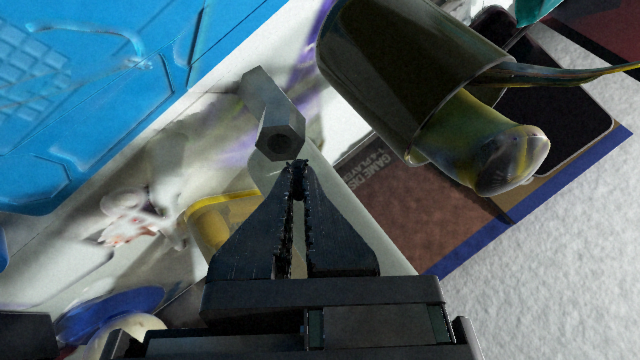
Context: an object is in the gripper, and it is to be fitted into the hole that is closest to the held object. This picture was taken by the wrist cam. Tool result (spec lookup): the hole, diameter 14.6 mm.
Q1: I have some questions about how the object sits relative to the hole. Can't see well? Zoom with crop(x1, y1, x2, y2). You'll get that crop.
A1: crop(250, 100, 370, 220)
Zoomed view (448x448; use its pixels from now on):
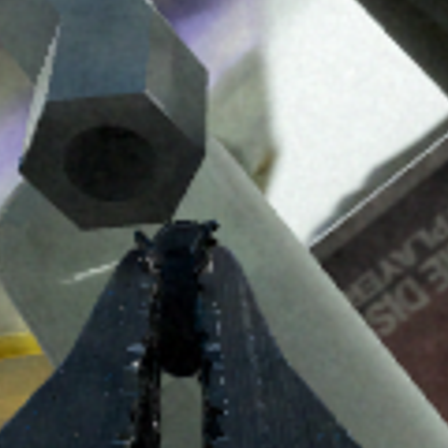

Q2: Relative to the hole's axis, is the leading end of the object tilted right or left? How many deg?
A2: right, 0.7 degrees

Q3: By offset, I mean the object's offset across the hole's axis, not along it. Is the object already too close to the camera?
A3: No

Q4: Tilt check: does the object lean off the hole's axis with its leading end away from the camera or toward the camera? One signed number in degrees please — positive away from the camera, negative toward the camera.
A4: 10.3

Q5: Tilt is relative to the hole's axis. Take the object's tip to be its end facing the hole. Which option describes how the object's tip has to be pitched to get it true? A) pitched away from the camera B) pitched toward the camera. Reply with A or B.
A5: B
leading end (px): (184, 250)
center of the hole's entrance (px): (111, 164)
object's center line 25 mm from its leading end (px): (181, 345)
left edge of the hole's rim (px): (62, 160)
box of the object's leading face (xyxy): [150, 220, 219, 279]
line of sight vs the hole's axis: 37.3 degrees
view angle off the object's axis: 30.8 degrees
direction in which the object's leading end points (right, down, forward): [-0.03, -0.55, 0.84]
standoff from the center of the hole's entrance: 10.2 mm
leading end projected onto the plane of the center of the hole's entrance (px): (186, 207)
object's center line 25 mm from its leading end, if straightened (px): (180, 370)
